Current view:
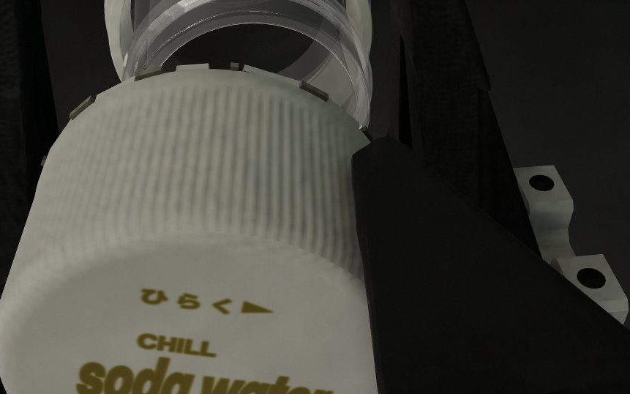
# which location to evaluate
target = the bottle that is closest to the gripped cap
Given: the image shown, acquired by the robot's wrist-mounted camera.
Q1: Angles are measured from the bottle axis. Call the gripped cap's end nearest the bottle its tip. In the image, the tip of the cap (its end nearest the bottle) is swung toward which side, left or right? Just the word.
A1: right
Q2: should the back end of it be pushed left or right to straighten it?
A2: right
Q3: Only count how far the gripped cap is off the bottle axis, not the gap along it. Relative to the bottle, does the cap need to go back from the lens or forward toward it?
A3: Back from the lens, 0.7 mm.
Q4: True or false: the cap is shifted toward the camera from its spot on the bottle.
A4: True
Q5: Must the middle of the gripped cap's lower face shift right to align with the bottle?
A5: yes
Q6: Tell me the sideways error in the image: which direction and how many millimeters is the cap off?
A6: Left, 3.7 mm
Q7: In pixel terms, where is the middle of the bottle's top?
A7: [252, 121]
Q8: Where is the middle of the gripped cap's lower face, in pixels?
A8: [221, 214]
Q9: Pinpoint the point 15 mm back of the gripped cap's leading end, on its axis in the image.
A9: [210, 348]
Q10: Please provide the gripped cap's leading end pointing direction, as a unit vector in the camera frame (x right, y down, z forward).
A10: [-0.04, -0.67, 0.74]
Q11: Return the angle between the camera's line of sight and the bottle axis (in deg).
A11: 35°
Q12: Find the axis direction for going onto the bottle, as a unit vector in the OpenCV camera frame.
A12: [-0.13, -0.68, 0.73]
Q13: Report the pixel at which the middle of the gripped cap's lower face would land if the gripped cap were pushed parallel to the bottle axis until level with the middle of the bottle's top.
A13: [215, 118]
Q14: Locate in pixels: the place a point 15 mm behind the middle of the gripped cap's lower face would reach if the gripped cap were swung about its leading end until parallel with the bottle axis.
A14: [228, 348]
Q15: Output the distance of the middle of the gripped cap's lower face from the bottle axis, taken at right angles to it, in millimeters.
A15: 3.8 mm
